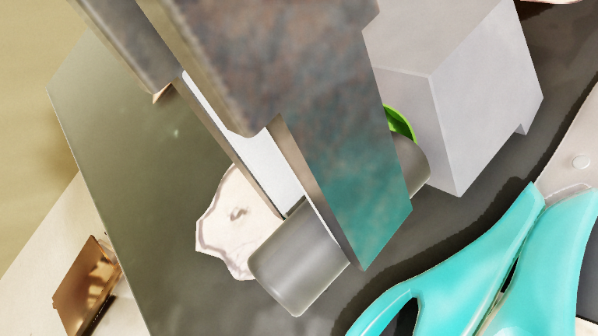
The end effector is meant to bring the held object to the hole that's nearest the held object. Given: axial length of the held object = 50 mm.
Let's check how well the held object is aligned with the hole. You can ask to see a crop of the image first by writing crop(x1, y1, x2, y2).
crop(250, 20, 550, 320)
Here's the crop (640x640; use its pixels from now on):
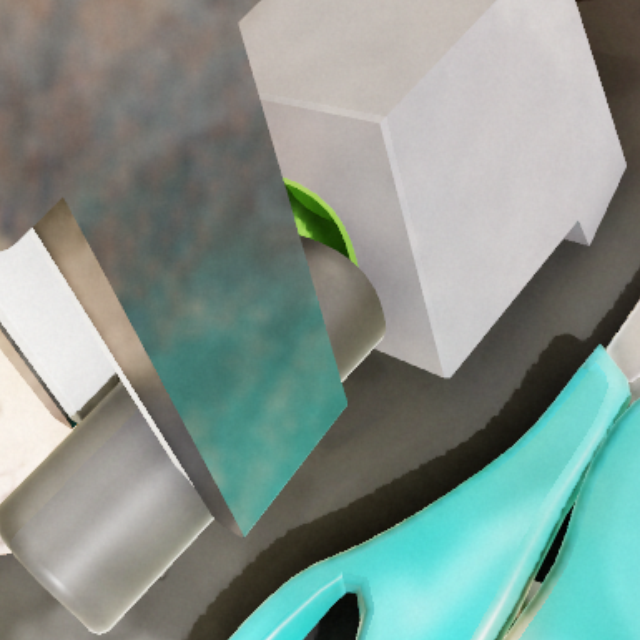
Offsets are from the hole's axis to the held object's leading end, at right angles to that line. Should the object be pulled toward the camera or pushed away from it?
pushed
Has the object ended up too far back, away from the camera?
No
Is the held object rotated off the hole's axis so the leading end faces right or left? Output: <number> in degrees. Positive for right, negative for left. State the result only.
+1
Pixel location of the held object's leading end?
(322, 283)
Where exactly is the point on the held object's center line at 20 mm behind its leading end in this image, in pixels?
(217, 393)
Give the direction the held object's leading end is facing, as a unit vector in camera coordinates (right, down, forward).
[0.69, -0.66, 0.29]
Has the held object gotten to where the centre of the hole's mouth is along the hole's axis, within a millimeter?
No
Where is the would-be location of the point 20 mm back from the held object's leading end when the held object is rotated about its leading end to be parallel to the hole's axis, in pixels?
(219, 397)
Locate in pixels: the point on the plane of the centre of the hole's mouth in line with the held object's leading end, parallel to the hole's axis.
(341, 262)
